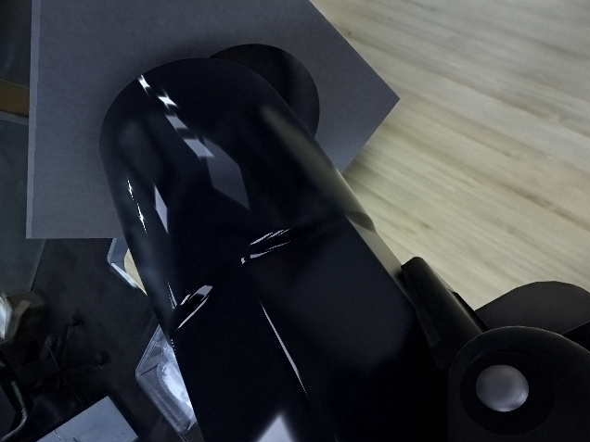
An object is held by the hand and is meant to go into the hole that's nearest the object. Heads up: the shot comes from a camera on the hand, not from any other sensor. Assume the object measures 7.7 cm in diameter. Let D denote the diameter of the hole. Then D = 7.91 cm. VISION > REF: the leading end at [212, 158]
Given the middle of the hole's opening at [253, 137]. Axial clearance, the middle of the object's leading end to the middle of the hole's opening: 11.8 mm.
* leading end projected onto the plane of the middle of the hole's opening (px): [204, 143]
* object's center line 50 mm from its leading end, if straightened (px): [261, 245]

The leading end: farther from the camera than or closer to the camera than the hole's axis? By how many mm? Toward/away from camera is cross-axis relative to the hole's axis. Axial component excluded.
closer, 12 mm
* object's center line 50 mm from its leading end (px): [261, 245]
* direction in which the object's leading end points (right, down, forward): [-0.49, -0.70, 0.51]
